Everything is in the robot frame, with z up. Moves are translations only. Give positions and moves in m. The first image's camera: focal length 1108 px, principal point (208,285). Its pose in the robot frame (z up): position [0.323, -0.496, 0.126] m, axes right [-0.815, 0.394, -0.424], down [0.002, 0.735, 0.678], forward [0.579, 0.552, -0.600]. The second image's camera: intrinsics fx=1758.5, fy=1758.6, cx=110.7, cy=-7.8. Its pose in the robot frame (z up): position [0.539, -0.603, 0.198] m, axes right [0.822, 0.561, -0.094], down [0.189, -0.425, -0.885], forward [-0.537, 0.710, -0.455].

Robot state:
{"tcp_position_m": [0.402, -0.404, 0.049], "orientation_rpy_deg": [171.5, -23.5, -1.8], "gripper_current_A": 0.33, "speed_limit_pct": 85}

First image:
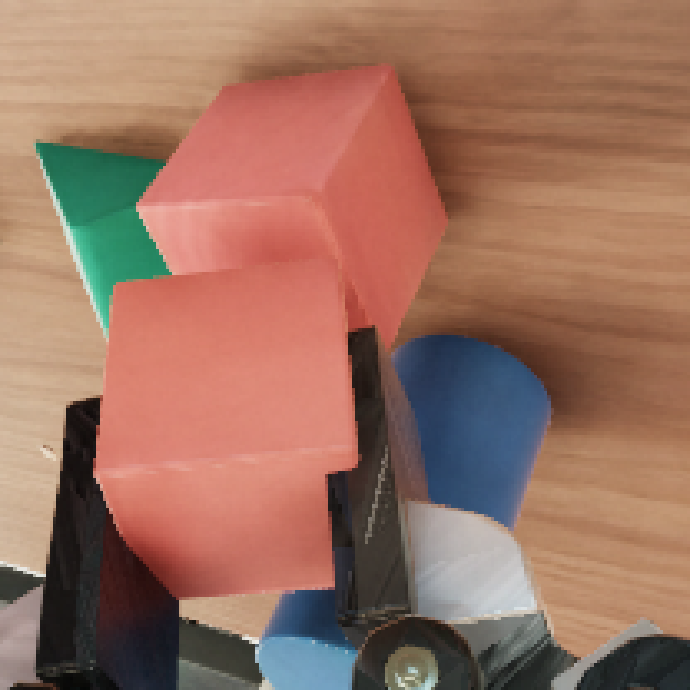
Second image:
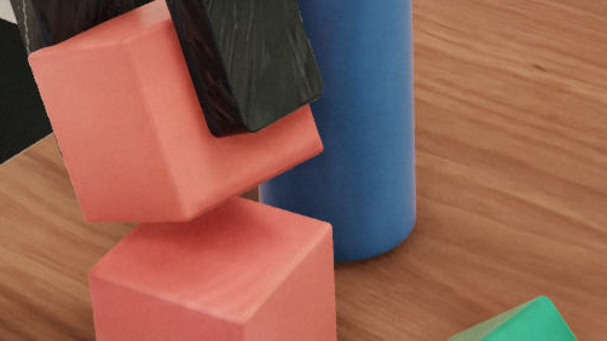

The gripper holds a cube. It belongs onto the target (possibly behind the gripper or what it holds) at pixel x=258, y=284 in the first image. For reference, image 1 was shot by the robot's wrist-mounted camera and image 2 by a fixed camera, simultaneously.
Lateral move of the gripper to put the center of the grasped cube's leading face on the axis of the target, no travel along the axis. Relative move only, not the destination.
[0.001, -0.001, 0.000]
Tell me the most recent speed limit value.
85%
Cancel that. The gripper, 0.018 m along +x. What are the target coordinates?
[0.420, -0.404, 0.049]
